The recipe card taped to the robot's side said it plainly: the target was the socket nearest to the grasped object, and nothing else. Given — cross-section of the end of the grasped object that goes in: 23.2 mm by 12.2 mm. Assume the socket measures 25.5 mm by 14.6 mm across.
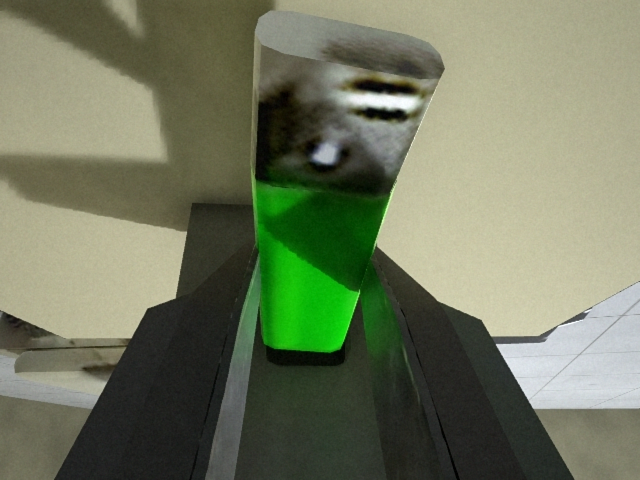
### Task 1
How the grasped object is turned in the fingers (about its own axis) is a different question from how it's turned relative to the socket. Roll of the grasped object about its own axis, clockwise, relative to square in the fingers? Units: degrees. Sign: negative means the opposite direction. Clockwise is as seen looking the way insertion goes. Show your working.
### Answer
Across its leading end, its midline runs from (262, 327) to (344, 333)
Square in the fingers, that would run from (262, 328) to (344, 332)
So it's rolled about 2° clockwise
=> 2
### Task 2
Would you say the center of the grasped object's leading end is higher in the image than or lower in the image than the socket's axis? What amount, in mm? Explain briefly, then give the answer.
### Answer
Leading end at (303, 330), socket at (307, 340)
Gap along the axis ≈ 7.5 mm
Pushed straight in, it lands at (302, 337)
Its miss has a component of 3.1 px up in the image
Scale that way ≈ 3.37 px/mm
Offset = 3.1 / 3.37 = 0.9 mm
=> higher, 0.9 mm
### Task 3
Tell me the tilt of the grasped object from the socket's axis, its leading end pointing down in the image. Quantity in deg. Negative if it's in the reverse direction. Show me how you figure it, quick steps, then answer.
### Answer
Leading end at (303, 330)
50 mm back along its center line: (321, 207)
If it were straight, that would be at (314, 249)
The difference has a component of 44.6 px up in the image
At about 4.9 px/mm, that's 44.6 / 4.9 = 9.1 mm
Its rear end leans asin(9.1 / 50) = 10° that way, so its leading end points down in the image
=> 10
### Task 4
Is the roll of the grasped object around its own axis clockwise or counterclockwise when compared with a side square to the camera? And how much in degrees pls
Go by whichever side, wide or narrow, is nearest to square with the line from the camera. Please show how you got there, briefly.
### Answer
Across its leading end, its midline runs from (262, 327) to (344, 333)
Square to the camera, that would run from (262, 324) to (344, 336)
So it's rolled about 5° counterclockwise
=> counterclockwise, 5 degrees
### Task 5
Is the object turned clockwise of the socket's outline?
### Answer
Yes.
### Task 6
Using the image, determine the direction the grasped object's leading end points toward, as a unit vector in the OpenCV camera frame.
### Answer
[-0.10, 0.63, 0.77]
